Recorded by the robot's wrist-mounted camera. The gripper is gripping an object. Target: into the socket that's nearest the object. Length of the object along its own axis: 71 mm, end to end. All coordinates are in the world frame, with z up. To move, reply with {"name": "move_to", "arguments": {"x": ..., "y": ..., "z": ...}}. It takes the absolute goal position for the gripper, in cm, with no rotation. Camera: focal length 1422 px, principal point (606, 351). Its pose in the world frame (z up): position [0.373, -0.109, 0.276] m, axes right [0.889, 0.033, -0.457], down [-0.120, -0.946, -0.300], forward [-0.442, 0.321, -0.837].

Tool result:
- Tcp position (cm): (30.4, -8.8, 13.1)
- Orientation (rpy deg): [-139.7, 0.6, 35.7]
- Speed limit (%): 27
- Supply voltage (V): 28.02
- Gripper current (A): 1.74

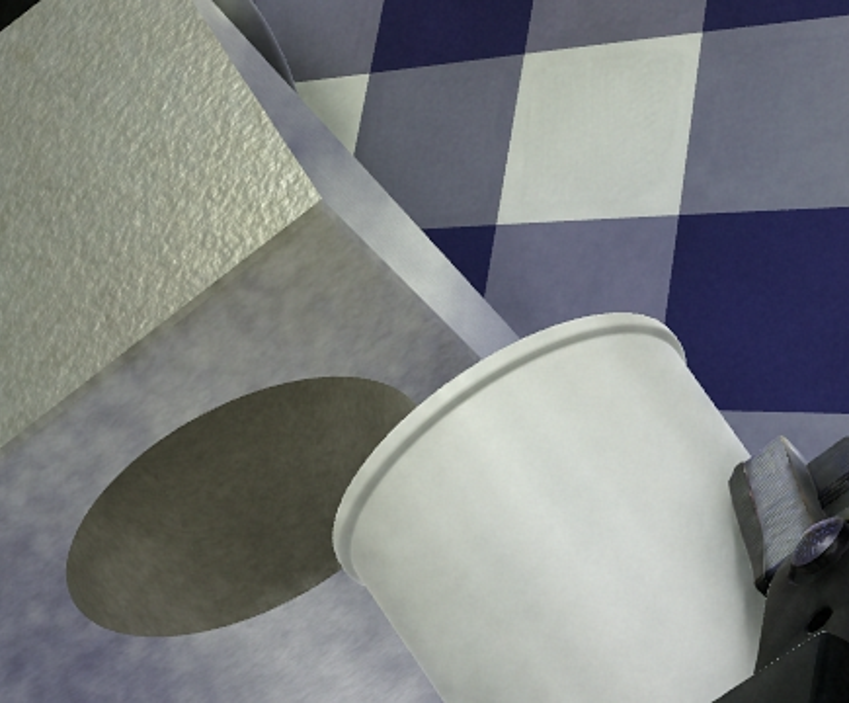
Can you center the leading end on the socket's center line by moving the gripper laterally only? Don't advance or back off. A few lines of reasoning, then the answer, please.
Now at (30.4, -8.8, 13.1)
Move by (-2.6, -2.0, -0.1)
x: 30.4 - 2.6 = 27.8
y: -8.8 - 2.0 = -10.8
z: 13.1 - 0.1 = 13.0
Final answer: {"name": "move_to", "arguments": {"x": 27.8, "y": -10.8, "z": 13.0}}
